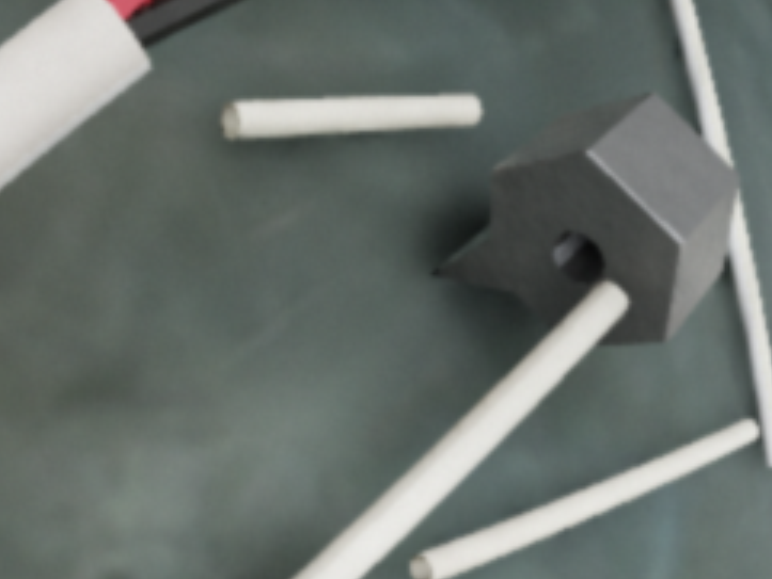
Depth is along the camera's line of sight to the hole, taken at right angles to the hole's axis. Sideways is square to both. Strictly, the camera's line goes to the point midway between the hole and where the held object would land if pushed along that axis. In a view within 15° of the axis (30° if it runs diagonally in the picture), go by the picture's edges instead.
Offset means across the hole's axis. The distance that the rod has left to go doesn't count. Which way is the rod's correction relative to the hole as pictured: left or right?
Left
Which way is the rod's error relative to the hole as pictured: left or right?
Right
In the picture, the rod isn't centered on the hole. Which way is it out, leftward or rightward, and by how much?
Rightward, 7.2 mm
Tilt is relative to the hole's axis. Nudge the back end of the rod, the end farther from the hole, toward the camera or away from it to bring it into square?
Toward the camera
